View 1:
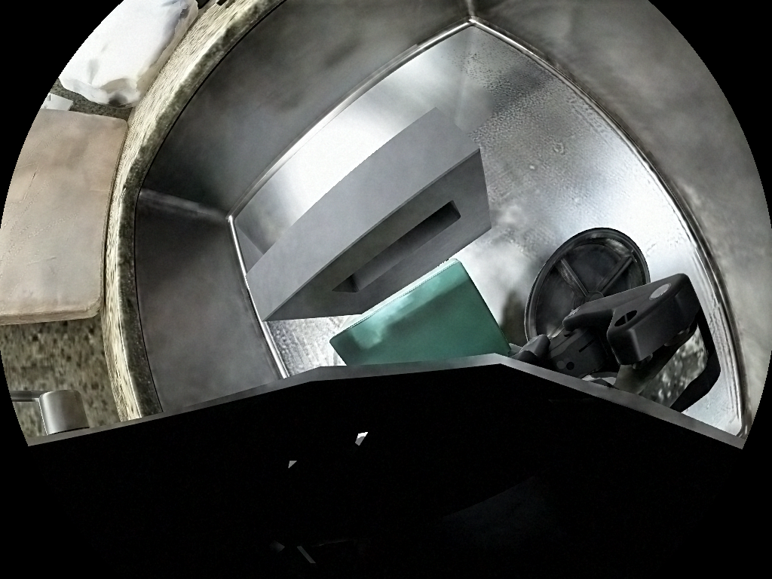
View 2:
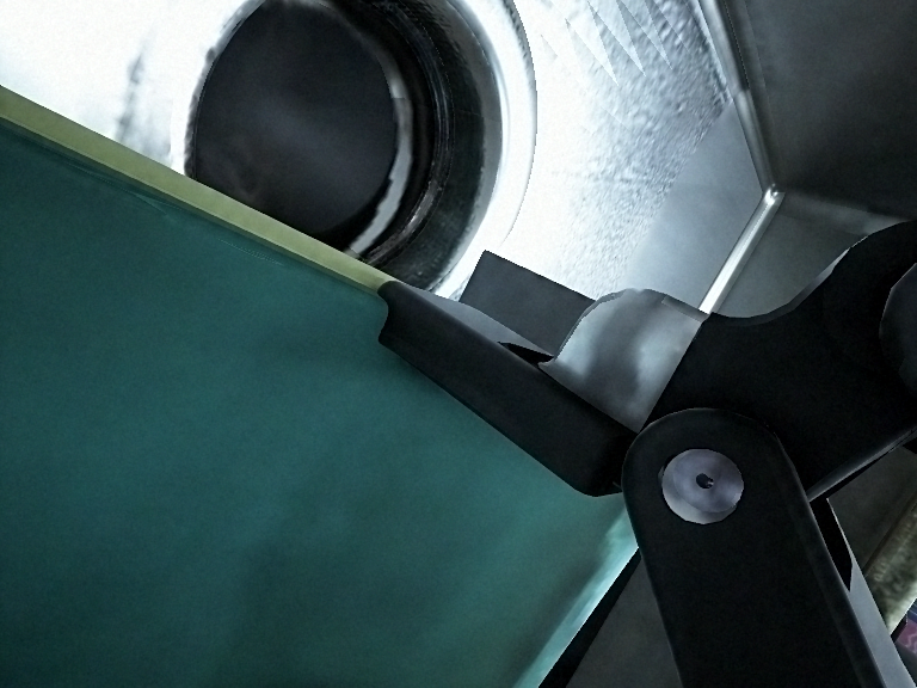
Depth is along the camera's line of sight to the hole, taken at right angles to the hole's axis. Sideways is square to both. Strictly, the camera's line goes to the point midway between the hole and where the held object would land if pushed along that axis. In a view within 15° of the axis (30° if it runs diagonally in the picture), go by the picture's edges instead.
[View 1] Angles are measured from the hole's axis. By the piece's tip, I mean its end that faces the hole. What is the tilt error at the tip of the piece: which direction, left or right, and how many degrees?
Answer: Left, 3°

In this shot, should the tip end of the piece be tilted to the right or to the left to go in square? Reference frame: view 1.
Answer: It should be tilted to the right.

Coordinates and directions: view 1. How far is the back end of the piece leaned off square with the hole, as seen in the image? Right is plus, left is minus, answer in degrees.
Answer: 3°

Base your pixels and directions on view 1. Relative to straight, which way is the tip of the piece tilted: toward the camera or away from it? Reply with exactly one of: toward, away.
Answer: toward

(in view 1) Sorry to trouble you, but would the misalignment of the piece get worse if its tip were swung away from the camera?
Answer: No

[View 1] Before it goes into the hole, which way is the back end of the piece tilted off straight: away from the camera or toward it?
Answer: The back end is tilted 20° away from the camera.

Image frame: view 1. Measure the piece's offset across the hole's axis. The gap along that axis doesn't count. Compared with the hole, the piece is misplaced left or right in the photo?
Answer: Left
